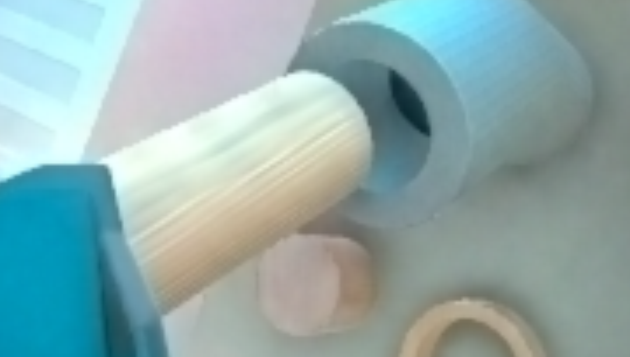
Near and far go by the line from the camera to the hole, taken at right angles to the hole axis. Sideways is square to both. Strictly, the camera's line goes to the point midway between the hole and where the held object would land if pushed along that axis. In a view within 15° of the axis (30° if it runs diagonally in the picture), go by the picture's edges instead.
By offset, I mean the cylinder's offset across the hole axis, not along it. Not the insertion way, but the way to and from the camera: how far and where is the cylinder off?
9.1 mm too far from the camera
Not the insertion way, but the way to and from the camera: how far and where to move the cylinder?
9.1 mm closer to the camera
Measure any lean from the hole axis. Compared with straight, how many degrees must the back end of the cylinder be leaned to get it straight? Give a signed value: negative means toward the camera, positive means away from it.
-4°
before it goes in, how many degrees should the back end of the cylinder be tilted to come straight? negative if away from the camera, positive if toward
+4°
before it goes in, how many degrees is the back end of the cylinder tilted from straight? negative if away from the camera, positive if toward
-4°
